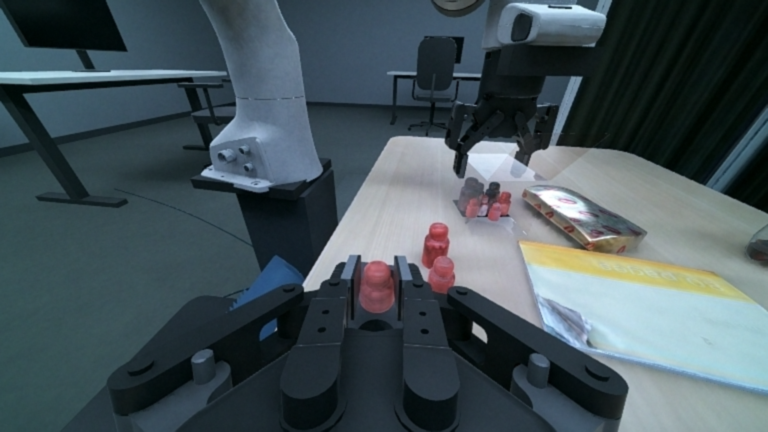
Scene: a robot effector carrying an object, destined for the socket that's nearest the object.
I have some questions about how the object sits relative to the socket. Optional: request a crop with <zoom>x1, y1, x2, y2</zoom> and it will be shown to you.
<zoom>310, 230, 450, 370</zoom>
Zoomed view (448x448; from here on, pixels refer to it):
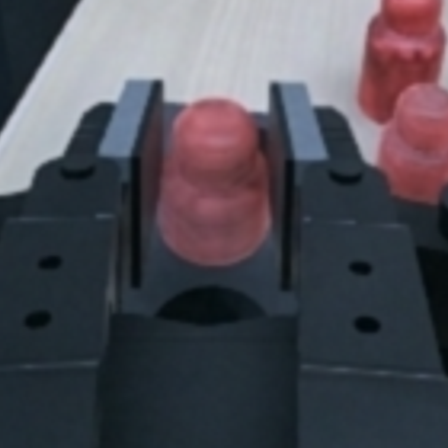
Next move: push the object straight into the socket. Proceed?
Not yet. Swing the object's rear end 3.4° further from the camera, pivoting on its bottom. Move the object 10.7 mm nearer to the camera. Then slide it straight in.
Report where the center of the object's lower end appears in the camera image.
(214, 218)
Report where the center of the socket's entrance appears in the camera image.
(211, 344)
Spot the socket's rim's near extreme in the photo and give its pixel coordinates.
(210, 412)
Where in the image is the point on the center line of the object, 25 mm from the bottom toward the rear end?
(215, 135)
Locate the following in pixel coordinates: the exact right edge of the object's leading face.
(269, 218)
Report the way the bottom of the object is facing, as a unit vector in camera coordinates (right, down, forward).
[-0.02, 0.82, 0.57]
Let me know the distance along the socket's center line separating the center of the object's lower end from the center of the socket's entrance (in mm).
27.0 mm
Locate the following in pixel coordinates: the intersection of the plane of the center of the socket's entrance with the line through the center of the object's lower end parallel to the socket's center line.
(213, 299)
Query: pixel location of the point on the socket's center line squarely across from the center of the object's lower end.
(211, 262)
